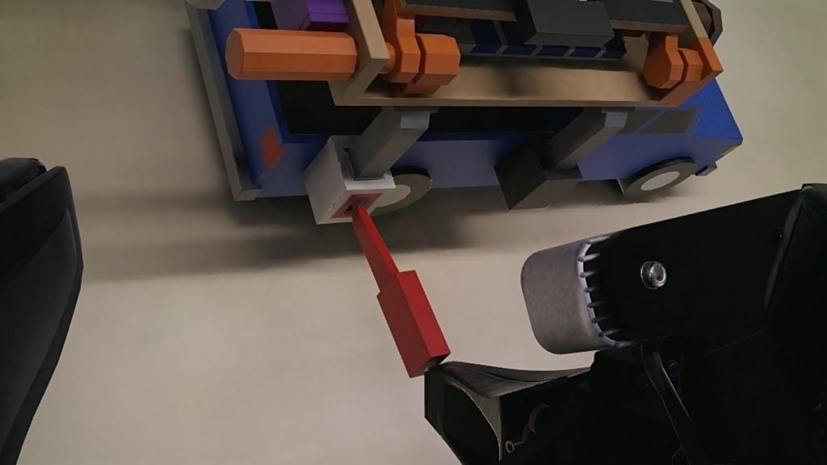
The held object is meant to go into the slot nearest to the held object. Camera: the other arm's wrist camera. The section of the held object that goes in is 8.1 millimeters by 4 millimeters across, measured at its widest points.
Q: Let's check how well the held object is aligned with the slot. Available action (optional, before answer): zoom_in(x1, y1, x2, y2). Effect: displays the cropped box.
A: zoom_in(300, 180, 410, 290)
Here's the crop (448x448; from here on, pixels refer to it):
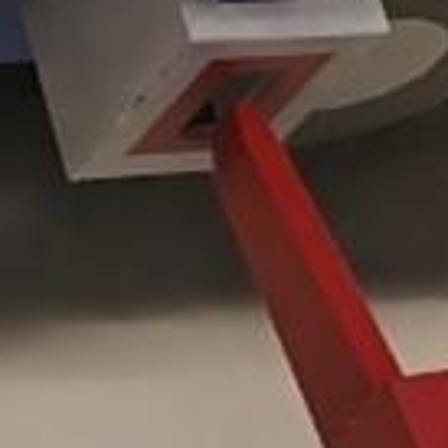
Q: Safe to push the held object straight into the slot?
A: No. Tilt the held object's back end 6 degrees left and 4 degrees away from the camera, pivoting on its leading end. Then push it straight in.
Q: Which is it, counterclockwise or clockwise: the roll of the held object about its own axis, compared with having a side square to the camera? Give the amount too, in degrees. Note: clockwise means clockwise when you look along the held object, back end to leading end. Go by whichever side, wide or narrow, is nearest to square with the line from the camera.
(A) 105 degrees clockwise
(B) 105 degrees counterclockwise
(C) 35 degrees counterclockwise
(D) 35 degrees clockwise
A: D
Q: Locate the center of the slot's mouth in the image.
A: [229, 104]
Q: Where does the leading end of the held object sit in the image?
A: [229, 116]
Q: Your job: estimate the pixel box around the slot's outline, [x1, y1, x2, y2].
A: [178, 71, 281, 136]
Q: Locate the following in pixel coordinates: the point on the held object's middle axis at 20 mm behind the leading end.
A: [301, 291]
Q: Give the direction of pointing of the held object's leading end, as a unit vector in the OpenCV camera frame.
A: [-0.37, -0.84, 0.40]
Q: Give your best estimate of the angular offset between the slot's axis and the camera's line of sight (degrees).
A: 68
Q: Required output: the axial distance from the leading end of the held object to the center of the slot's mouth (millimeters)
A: 1.3
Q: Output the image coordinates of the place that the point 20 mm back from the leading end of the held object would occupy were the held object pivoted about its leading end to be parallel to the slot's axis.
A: [281, 304]
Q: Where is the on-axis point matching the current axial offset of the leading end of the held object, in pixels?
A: [232, 116]
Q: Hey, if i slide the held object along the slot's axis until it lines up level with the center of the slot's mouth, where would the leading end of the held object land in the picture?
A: [225, 104]
